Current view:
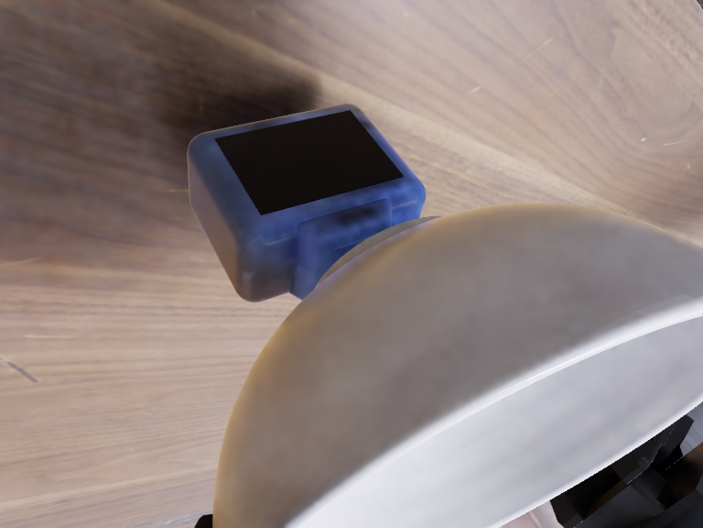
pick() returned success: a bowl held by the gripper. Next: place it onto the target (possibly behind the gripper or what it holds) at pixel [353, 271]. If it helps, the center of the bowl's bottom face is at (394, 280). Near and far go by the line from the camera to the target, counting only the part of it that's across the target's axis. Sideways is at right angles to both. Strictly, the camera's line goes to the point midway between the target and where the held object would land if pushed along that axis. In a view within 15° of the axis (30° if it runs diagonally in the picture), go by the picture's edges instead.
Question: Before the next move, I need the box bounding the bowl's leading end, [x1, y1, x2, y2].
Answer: [308, 215, 476, 335]
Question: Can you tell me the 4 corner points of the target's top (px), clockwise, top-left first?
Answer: (328, 248), (393, 228), (375, 290), (316, 311)
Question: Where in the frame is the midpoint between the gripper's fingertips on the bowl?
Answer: (233, 525)
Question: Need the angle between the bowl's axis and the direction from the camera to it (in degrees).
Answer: 62 degrees
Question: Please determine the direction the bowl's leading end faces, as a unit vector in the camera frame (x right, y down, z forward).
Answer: [-0.40, -0.76, 0.52]
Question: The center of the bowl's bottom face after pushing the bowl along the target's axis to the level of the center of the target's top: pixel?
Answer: (376, 255)
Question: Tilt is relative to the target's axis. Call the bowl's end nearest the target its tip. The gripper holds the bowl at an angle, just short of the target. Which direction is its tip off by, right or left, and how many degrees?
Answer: Right, 5 degrees
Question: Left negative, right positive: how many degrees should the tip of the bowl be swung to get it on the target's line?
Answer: -5°
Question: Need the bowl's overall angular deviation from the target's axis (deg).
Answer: 5 degrees
